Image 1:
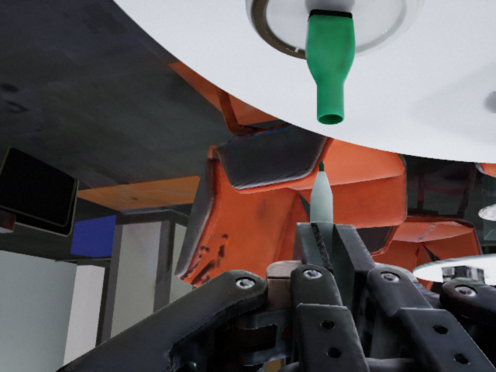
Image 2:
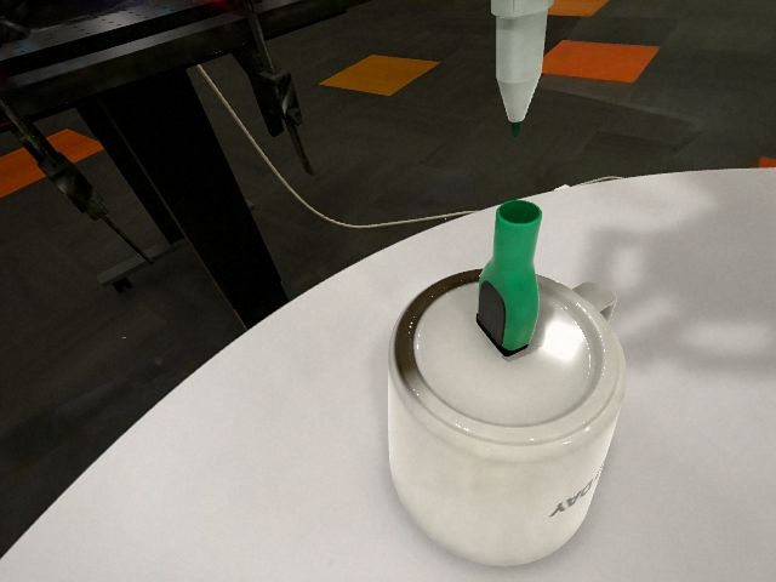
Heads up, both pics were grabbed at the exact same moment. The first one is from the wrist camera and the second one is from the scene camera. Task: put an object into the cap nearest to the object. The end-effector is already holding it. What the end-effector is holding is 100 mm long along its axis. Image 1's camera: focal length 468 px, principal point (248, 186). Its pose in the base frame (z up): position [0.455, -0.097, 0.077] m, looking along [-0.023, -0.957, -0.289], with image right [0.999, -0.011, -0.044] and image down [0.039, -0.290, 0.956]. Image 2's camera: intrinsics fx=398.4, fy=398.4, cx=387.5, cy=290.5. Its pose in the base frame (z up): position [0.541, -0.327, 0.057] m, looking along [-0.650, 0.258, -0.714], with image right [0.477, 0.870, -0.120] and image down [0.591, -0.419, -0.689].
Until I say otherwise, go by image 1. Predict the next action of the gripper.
Swing the object's back end 5 deg towards the camera, pivoting on its leading end. Shift the object 3.5 mm right. Then slide it straight in.
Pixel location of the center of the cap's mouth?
(330, 119)
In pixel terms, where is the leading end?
(321, 159)
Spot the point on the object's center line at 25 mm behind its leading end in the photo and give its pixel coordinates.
(321, 224)
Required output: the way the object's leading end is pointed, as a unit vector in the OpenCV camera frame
[0.04, -0.98, 0.21]
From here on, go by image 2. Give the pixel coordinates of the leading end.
(515, 141)
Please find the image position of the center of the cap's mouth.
(519, 211)
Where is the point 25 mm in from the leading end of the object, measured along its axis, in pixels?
(521, 6)
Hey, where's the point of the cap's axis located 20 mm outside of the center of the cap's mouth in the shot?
(530, 131)
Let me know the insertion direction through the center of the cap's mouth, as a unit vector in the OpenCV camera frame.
[0.12, 0.69, 0.71]
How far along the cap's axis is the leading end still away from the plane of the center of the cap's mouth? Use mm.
16.8 mm
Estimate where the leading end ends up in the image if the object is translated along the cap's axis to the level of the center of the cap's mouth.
(507, 206)
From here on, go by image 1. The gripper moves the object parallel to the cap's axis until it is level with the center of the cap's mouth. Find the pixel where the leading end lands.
(321, 119)
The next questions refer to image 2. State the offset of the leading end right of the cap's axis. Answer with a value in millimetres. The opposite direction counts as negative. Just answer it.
-2.8
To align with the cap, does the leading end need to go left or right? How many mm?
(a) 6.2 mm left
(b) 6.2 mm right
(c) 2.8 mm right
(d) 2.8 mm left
c
